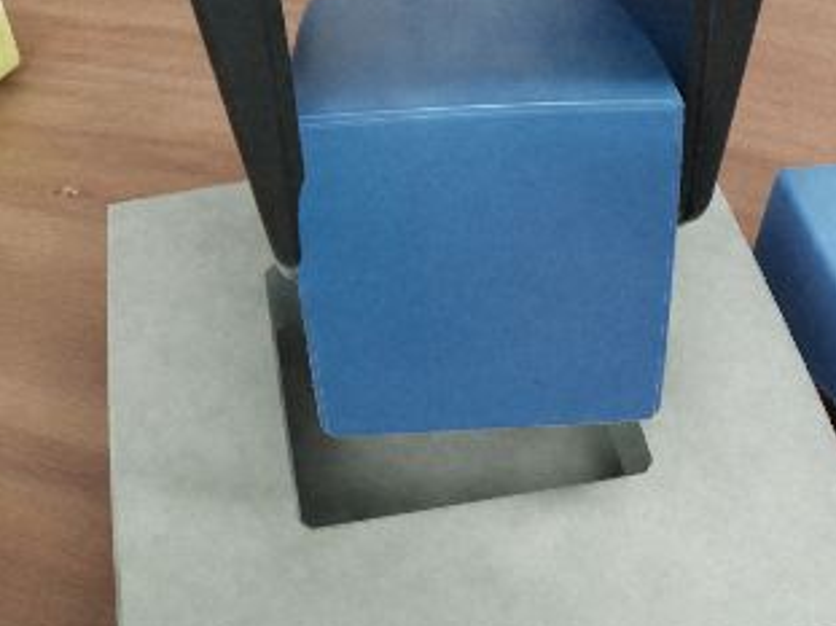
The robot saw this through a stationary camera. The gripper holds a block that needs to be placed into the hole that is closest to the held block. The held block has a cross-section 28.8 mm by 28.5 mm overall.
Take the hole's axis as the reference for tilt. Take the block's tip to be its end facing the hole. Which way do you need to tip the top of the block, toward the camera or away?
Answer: toward
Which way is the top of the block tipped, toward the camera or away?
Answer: away
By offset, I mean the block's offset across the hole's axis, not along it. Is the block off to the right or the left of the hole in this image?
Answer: The right
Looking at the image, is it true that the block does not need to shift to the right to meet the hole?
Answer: Yes
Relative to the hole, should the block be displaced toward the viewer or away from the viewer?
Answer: Away from the viewer
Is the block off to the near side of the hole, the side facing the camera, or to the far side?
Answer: near
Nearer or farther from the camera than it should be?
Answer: nearer
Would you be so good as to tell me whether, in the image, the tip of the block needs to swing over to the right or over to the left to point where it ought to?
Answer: It needs to swing 3° over to the left.
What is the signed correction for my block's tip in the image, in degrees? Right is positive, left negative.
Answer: -3°
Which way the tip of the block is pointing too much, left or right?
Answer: It points too much to the right.
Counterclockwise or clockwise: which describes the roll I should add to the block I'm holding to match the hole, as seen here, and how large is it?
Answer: Counterclockwise, 9°.
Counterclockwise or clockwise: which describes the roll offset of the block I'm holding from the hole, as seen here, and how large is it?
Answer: Clockwise, 9°.
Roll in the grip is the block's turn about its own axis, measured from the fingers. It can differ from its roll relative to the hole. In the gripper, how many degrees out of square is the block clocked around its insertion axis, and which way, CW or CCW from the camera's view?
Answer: 8° CW
